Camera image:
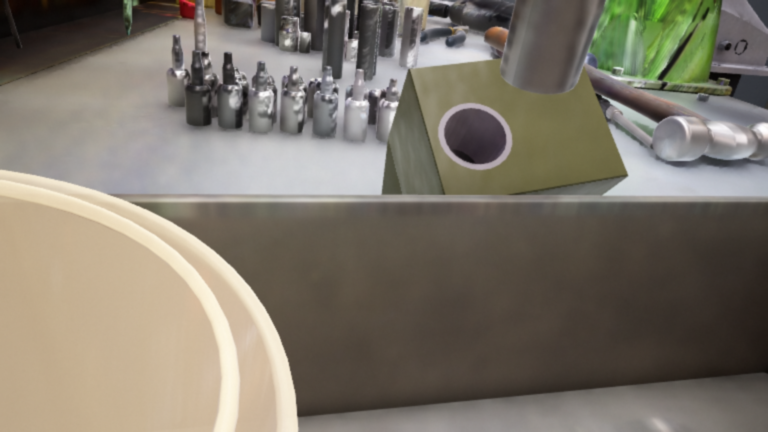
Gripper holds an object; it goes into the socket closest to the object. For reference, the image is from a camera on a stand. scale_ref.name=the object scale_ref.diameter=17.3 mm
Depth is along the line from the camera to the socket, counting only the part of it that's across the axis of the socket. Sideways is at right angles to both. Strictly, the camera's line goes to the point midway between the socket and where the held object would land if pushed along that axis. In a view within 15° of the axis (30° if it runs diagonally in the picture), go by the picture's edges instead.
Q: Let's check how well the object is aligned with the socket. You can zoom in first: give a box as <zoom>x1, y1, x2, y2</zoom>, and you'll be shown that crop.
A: <zoom>360, 0, 720, 360</zoom>
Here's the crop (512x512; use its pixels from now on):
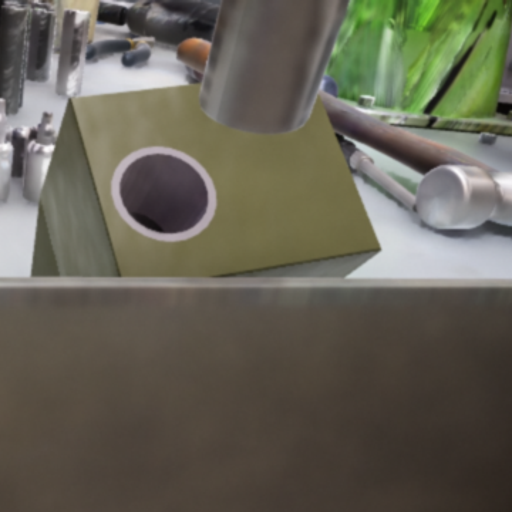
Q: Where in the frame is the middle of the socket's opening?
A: [164, 192]
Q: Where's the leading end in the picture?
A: [252, 109]
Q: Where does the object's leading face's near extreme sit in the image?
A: [231, 130]
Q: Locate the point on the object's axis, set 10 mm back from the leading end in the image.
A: [269, 48]
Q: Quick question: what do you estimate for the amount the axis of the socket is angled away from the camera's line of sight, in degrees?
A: 34
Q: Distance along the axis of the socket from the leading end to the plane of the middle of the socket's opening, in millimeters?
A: 41.4 mm
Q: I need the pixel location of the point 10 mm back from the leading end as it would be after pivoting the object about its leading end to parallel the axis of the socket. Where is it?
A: [280, 69]
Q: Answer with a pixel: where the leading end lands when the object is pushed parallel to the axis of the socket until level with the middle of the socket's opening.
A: [172, 226]
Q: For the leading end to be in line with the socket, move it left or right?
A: left
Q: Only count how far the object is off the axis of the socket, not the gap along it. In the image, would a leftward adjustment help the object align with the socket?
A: Yes
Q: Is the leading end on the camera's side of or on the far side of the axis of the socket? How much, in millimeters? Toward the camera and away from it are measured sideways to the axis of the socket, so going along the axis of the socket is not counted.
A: 5.9 mm to the camera's side
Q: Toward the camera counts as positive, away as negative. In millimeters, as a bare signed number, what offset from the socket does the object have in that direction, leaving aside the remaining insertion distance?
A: 5.9
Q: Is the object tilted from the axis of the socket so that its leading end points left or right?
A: right
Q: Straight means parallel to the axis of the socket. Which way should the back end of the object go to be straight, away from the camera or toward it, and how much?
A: Toward the camera, 22 degrees.
